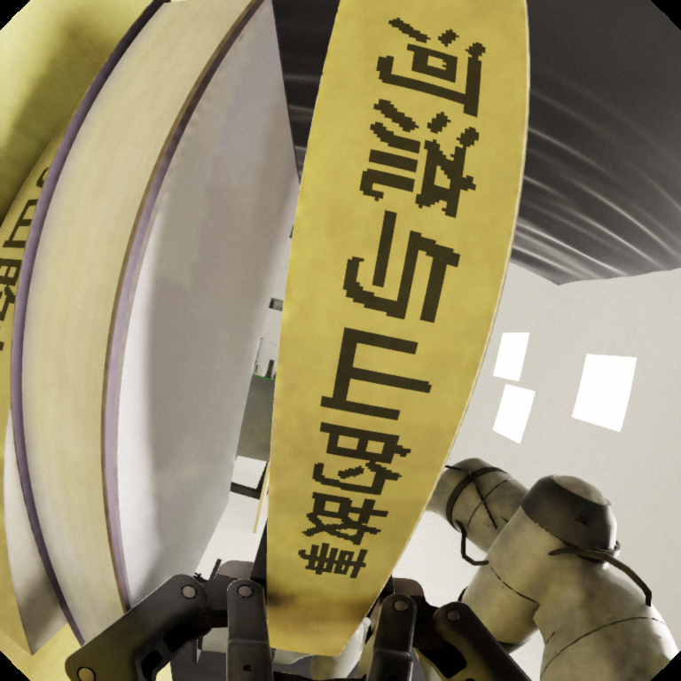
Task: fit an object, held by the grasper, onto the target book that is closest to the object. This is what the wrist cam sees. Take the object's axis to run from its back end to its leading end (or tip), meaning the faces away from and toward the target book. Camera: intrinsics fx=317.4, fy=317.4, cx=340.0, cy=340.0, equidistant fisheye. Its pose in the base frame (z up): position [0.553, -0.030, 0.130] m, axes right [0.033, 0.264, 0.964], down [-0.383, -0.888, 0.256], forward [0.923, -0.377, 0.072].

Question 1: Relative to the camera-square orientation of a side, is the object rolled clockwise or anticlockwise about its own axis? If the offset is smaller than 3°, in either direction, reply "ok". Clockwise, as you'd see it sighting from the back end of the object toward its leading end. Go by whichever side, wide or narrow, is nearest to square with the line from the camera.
anticlockwise
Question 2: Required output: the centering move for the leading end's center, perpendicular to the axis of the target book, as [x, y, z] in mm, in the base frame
[-19.0, -14.1, 0.0]
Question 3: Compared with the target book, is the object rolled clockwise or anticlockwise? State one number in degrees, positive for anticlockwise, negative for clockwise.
13.7
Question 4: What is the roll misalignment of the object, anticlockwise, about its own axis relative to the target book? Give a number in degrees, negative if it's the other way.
13.7
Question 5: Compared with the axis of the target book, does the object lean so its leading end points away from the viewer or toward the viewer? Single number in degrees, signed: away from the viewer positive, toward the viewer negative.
5.6
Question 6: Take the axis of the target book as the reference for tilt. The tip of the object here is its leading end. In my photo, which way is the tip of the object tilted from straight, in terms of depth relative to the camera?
Away from the camera
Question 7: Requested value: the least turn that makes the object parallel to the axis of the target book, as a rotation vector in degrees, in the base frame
[6, 3, 0]
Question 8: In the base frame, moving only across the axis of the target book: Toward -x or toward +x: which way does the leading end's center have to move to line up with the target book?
-x
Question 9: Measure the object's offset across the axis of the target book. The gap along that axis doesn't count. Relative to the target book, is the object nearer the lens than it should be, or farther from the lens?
Farther
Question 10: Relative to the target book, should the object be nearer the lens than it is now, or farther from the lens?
Nearer
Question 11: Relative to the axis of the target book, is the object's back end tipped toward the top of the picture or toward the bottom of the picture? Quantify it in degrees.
up, 4.1°
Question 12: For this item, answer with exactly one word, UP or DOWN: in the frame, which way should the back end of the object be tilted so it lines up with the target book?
DOWN
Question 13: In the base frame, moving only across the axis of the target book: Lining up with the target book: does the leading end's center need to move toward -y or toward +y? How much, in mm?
-y, 14.1 mm
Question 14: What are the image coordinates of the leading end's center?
[315, 362]
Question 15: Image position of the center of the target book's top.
[219, 386]
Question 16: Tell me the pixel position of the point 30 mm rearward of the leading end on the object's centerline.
[379, 373]
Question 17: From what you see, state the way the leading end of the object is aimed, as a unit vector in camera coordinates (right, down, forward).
[-0.98, -0.17, 0.01]
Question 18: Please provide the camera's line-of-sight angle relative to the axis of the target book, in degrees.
75.2°
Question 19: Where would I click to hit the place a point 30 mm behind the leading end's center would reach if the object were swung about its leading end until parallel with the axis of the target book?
[377, 378]
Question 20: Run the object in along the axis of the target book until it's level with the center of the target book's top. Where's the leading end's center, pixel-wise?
[236, 341]
